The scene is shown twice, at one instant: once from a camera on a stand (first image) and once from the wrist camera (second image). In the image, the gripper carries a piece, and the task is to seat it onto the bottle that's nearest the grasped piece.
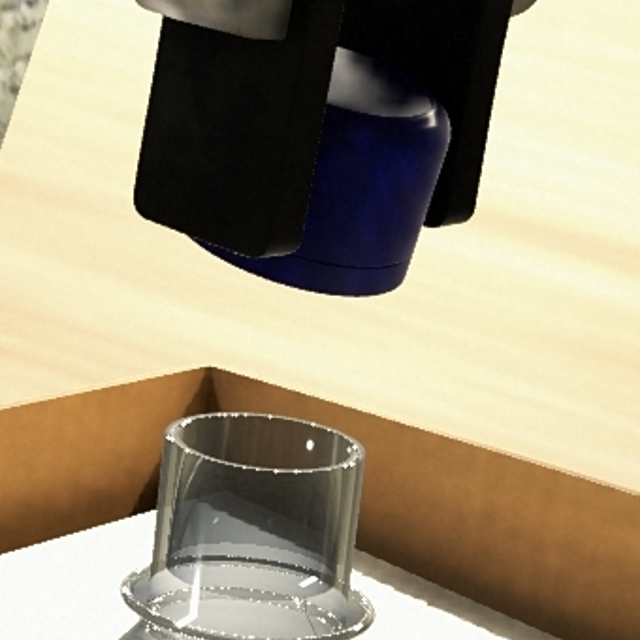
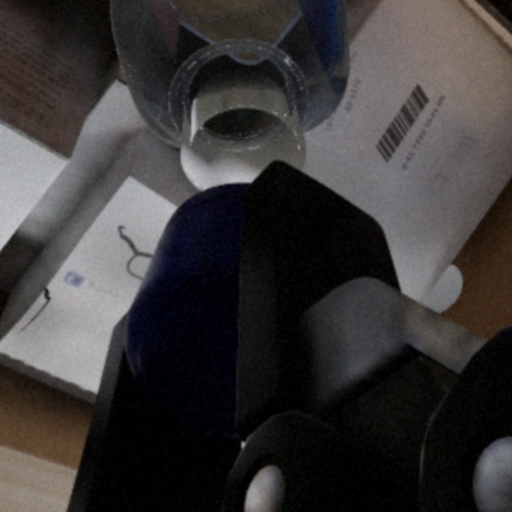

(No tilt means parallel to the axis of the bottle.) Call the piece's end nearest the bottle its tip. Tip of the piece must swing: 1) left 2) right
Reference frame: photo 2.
1

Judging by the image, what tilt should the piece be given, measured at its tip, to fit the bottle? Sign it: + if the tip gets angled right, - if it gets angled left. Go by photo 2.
-11°

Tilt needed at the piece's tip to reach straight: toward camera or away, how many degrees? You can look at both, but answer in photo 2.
Toward, 8°

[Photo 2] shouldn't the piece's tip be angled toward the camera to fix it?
yes

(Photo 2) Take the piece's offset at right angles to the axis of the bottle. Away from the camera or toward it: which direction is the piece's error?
Away from the camera.

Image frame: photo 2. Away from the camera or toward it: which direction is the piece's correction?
Toward the camera.
